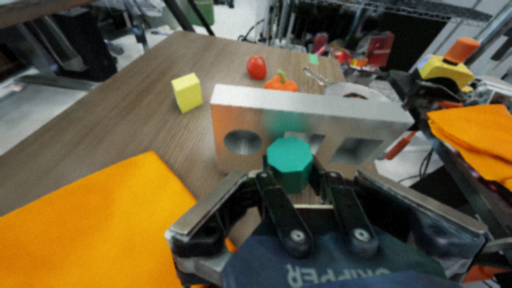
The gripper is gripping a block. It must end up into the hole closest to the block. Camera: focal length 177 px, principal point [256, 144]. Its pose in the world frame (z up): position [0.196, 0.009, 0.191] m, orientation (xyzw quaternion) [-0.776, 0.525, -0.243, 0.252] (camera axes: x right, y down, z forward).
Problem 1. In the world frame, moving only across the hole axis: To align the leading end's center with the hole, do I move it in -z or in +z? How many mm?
+z, 3.7 mm

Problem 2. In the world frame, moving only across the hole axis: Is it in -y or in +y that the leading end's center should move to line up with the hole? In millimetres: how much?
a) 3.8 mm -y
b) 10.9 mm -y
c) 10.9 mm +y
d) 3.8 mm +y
b

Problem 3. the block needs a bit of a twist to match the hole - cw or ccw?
cw

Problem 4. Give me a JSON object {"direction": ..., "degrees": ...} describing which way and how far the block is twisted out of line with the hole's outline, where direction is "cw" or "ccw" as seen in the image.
{"direction": "ccw", "degrees": 15.6}

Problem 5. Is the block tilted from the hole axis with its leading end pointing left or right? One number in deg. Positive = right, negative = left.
-1.5

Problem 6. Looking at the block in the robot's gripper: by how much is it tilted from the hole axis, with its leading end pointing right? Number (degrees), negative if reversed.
-1.5

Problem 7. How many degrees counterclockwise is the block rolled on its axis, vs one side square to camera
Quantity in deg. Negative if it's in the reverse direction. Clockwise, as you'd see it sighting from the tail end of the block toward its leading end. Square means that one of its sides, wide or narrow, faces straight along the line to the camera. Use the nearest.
-2.9

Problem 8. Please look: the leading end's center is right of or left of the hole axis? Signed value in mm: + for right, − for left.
-12.1

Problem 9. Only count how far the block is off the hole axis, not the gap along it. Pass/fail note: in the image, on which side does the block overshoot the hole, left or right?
Left

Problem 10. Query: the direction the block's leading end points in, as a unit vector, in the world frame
[0.94, 0.33, -0.01]

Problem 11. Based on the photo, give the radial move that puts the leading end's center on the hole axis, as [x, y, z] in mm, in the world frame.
[3.5, -10.9, 3.7]
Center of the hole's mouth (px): [299, 147]
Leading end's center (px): [287, 150]
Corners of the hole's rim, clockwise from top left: [285, 131], [326, 135], [310, 161], [276, 158]
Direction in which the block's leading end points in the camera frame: [0.00, -0.75, 0.66]
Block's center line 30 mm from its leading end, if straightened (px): [290, 177]
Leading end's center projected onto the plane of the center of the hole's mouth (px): [287, 149]
